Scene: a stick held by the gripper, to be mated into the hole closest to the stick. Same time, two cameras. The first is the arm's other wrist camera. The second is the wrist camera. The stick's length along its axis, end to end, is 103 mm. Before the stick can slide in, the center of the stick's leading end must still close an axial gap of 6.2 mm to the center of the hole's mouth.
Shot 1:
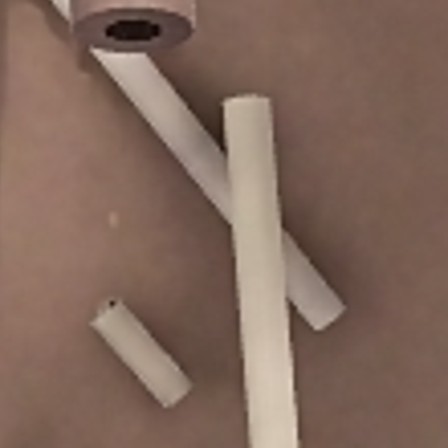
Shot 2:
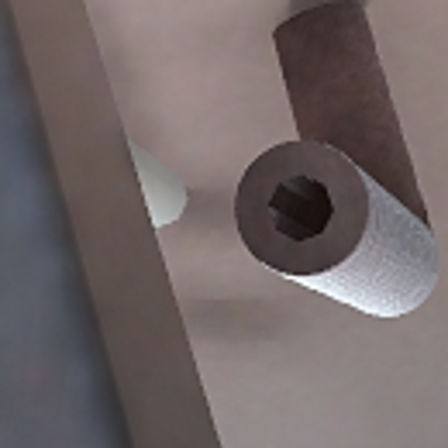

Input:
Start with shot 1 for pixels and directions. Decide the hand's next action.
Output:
Tilt the stick's tail end 4° closer to the camera, pivoting on its leading end. Move the stick 9.8 mm left and 2.9 mm closer to the camera. Then slide it straight in.
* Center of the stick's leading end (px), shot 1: [246, 102]
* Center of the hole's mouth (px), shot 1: [133, 30]
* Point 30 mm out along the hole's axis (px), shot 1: [152, 353]
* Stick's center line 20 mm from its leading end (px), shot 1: [264, 315]
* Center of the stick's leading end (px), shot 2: [159, 197]
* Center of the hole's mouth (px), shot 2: [300, 207]
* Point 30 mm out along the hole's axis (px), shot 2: [228, 162]
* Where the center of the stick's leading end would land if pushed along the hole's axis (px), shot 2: [176, 206]
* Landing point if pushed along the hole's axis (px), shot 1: [242, 39]
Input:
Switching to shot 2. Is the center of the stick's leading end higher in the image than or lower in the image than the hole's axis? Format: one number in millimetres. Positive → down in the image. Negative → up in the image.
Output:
-0.4
